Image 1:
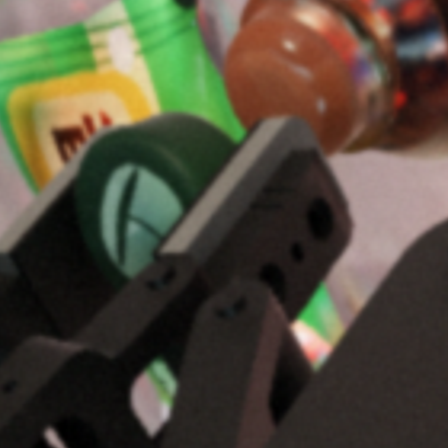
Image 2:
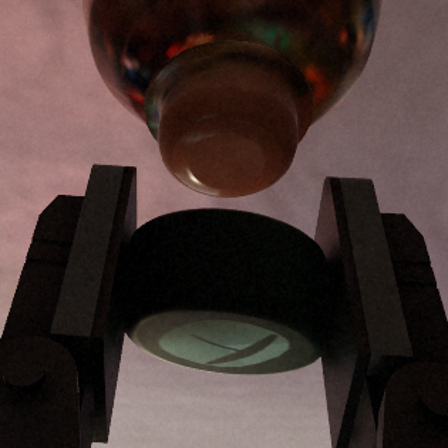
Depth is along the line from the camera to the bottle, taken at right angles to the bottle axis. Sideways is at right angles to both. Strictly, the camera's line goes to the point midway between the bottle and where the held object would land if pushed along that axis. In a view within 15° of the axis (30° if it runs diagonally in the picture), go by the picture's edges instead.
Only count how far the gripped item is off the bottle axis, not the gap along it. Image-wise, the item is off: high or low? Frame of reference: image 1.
Low
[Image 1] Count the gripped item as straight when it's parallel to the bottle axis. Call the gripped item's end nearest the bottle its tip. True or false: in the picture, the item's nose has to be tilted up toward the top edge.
True
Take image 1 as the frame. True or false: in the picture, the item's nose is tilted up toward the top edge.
False
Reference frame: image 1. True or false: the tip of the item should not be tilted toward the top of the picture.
False
